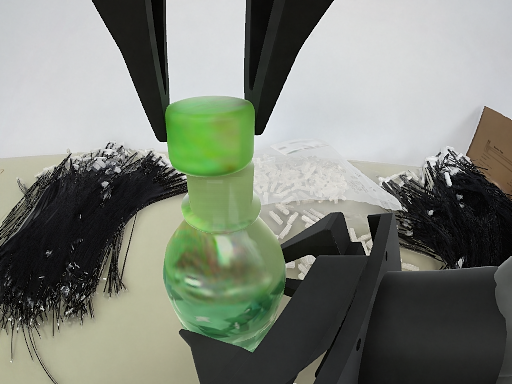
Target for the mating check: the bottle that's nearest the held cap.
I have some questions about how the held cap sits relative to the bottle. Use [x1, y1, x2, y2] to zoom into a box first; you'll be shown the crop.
[140, 60, 290, 210]
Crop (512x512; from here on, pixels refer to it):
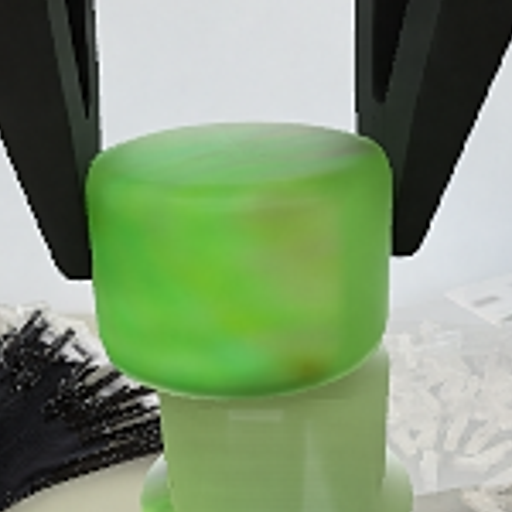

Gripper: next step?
Move the held cap 2.9 mm to the right and 3.4 mm toward the viewer. Then slide it straight on.

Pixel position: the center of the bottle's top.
(272, 356)

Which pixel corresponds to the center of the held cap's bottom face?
(243, 326)

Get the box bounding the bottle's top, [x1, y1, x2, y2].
[154, 306, 389, 421]

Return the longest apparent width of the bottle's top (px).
235

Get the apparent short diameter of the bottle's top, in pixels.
115

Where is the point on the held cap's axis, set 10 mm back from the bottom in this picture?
(240, 236)

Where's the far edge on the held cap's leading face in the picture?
(244, 271)

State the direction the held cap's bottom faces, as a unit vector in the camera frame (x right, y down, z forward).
[-0.05, 0.82, 0.57]

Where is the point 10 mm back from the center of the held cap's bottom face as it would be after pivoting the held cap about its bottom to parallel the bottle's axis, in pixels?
(242, 236)

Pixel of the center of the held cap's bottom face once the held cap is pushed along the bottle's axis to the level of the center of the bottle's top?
(243, 342)
